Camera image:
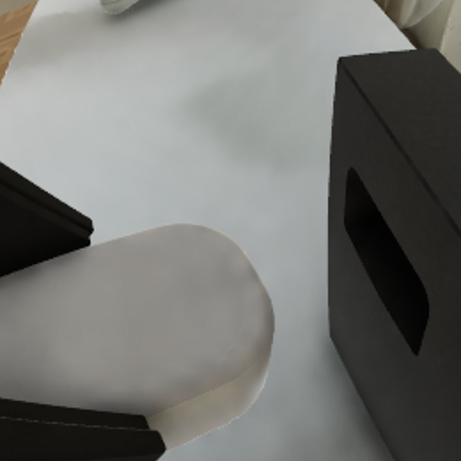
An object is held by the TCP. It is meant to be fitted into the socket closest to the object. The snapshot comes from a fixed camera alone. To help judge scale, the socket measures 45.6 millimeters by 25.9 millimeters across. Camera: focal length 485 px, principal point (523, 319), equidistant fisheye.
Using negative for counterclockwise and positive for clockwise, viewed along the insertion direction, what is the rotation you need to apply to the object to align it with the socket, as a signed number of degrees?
-2°
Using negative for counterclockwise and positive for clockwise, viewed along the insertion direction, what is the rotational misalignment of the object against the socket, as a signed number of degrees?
+2°
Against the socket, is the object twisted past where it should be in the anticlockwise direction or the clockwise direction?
clockwise
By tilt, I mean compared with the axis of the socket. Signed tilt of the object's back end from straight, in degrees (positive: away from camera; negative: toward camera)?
-15°
